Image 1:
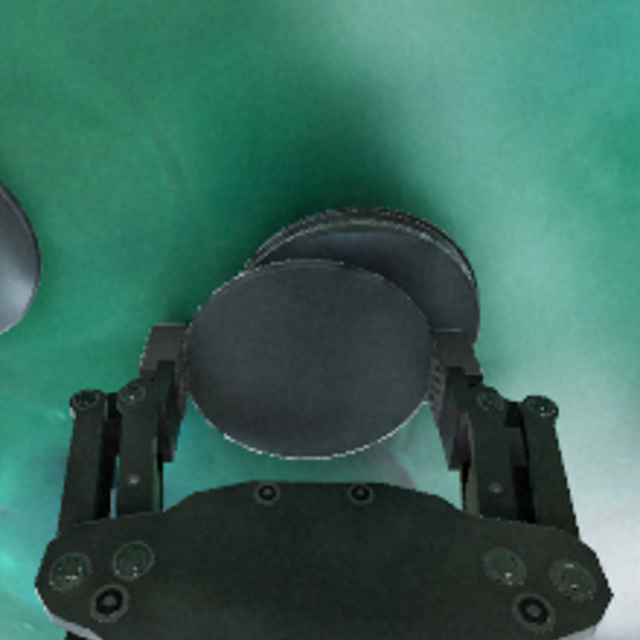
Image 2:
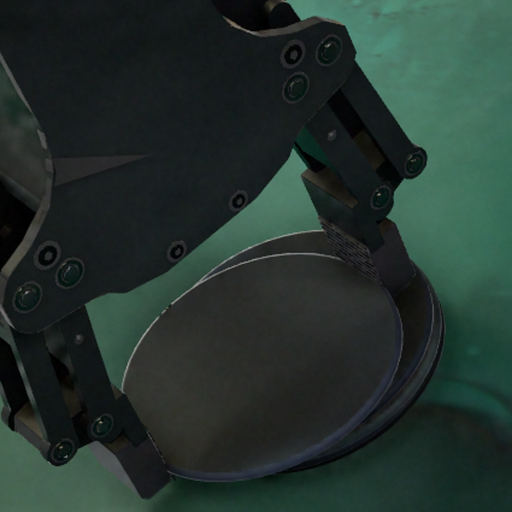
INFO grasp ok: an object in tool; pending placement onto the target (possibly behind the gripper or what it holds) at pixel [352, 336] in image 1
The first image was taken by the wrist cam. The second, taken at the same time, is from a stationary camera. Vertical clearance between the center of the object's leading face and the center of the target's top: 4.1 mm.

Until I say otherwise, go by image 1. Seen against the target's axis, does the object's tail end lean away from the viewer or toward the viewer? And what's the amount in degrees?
toward, 1.2 degrees
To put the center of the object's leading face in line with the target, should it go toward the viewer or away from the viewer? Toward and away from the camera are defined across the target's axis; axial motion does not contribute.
toward
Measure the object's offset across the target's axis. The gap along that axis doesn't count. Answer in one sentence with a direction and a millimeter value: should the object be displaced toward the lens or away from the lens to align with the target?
It should be displaced 5.1 mm toward the lens.
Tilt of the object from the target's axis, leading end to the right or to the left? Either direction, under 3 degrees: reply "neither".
neither
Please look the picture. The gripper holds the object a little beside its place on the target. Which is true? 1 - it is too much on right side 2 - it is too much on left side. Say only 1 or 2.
2
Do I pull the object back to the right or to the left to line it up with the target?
right
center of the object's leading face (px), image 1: [307, 364]
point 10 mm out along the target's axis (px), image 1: [355, 362]
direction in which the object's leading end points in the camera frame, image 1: [0.03, -0.53, 0.85]
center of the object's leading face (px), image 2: [261, 368]
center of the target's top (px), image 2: [290, 335]
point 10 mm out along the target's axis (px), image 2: [275, 305]
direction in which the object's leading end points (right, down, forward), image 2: [0.35, 0.67, 0.65]
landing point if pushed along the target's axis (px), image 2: [267, 381]
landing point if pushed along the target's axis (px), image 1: [307, 353]
